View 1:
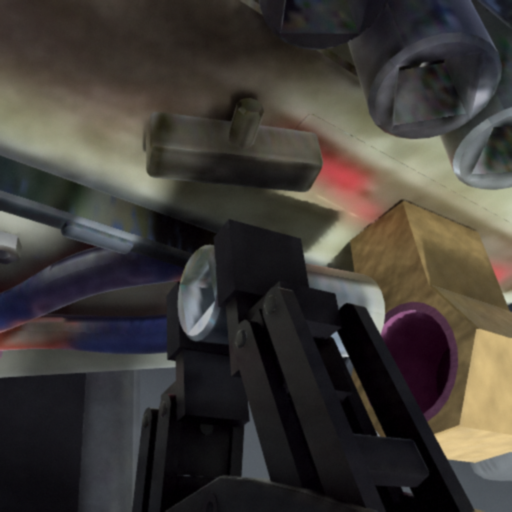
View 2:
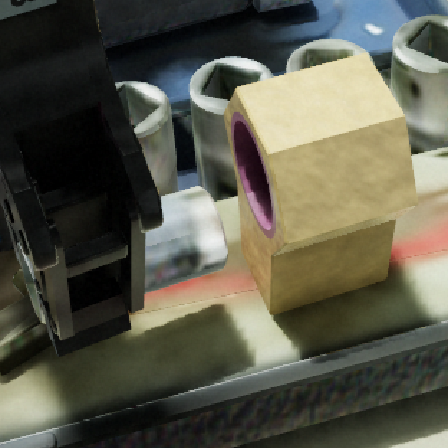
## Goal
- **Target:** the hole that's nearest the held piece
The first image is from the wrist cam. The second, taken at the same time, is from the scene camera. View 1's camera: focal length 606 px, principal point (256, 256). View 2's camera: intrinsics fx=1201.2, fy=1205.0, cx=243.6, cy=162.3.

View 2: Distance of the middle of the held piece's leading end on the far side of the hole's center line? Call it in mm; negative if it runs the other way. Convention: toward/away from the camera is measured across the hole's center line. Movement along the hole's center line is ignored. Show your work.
View 2: leading end at (212, 227), hole at (252, 175)
View 1: leading end at (358, 315), hole at (406, 363)
Let g be the gap along the axis, d the offset away from view 2's camera, and s the offset downward in view 2
s ≈ 9.1 mm
In view 2 it looks 12.7 mm out along the axis: 0.98 g + 0.21 d = 12.7
In view 1 it looks -8.8 mm across the axis (down is positive): -0.99 d - 0.13 s = -8.8
Solving: g = 11.3 mm, d = 7.7 mm
=> 7.7
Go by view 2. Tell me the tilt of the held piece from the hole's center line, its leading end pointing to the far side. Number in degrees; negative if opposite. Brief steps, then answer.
If it were straight, the held piece would be seen about 80° from end-on
It's seen about 75° from end-on
Its rear end leans 80 - 75 = 5° to the near side, so its leading end points to the far side
=> 5
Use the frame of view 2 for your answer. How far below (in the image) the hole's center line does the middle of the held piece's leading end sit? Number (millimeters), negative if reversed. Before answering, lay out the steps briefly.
Leading end at (212, 227), hole at (252, 175)
Gap along the axis ≈ 11.3 mm
Pushed straight in, it lands at (256, 214)
Its miss has a component of 38.4 px toward the bottom of the picture
Scale that way ≈ 4.2 px/mm
Offset = 38.4 / 4.2 = 9.1 mm
=> 9.1
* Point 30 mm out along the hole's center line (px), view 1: (312, 341)
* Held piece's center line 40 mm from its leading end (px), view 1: (217, 294)
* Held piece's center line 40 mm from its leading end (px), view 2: (51, 275)
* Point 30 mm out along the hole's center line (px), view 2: (130, 210)
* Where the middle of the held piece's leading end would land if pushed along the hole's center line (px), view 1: (390, 324)
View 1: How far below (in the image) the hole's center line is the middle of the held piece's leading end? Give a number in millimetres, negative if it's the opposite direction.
-8.5
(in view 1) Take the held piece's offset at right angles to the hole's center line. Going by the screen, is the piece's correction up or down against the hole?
The correction is down on the screen.
